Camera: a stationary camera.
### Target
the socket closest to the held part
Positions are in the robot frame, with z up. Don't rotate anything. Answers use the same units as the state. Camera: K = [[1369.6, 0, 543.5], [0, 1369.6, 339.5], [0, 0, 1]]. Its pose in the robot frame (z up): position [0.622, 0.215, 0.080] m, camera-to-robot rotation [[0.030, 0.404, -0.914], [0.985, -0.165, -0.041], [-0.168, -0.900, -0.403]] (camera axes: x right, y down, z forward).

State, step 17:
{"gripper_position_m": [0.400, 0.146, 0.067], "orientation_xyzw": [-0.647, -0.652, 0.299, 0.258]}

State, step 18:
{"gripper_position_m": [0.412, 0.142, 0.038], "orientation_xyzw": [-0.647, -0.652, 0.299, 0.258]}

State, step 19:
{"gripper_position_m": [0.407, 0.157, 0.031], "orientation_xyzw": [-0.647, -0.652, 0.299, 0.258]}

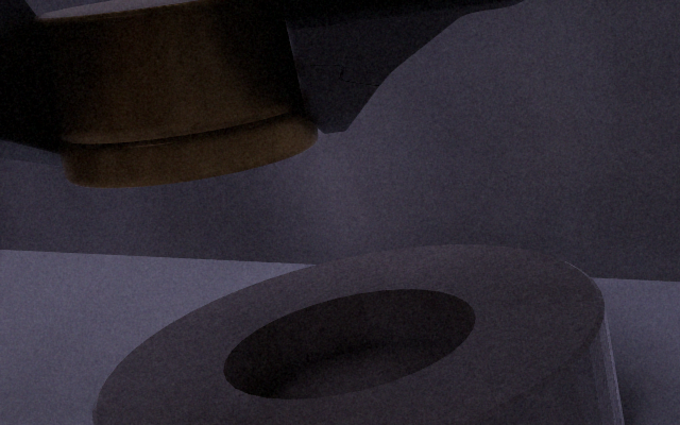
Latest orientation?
[-0.647, -0.652, 0.299, 0.258]
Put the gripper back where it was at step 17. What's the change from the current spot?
[-0.007, -0.011, 0.036]
